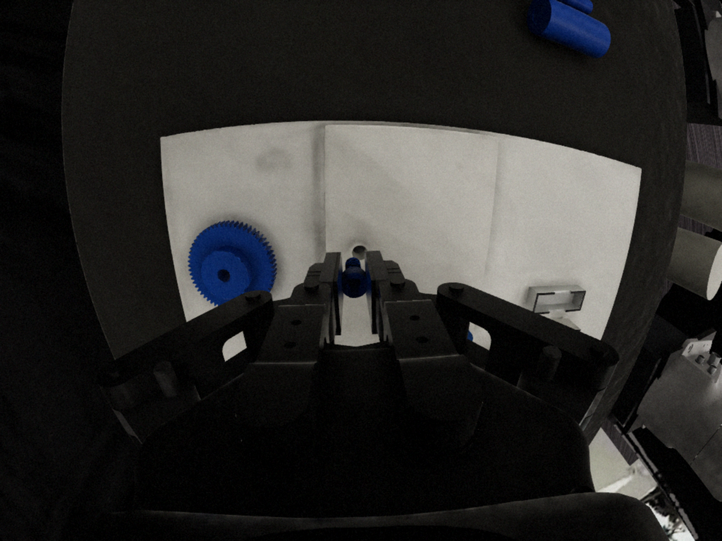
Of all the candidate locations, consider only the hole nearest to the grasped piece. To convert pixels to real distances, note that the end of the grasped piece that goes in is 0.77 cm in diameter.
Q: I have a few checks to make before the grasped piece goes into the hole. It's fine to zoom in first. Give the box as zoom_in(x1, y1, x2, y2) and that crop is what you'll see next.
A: zoom_in(300, 210, 400, 310)
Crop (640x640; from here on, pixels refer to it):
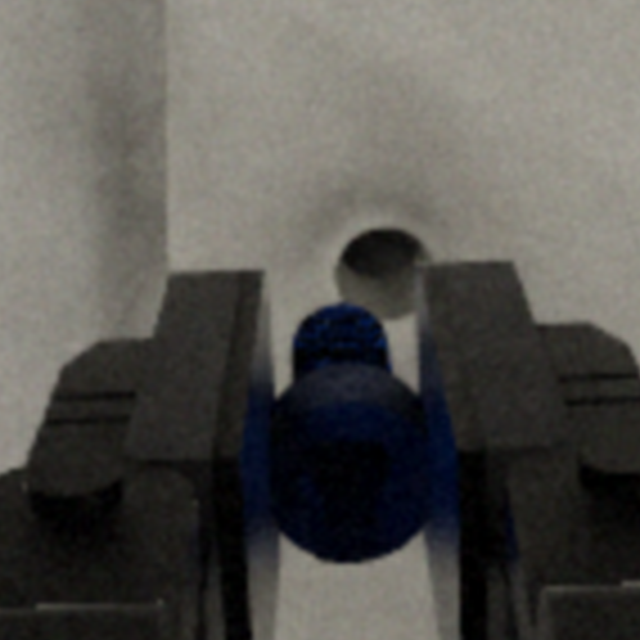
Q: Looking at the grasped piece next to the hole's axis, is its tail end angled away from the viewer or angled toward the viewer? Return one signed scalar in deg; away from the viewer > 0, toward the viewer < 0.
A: 1
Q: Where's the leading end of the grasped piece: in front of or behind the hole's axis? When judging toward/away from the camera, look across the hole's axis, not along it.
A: in front
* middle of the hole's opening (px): [384, 275]
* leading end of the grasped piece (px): [339, 348]
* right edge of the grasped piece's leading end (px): [388, 341]
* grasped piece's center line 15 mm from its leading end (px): [346, 420]
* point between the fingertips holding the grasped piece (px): [349, 432]
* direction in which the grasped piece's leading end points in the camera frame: [-0.05, -0.37, 0.93]
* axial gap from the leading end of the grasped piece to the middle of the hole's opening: 27.5 mm
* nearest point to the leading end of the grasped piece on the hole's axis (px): [402, 380]
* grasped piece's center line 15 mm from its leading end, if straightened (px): [346, 418]
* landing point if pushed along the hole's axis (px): [330, 247]
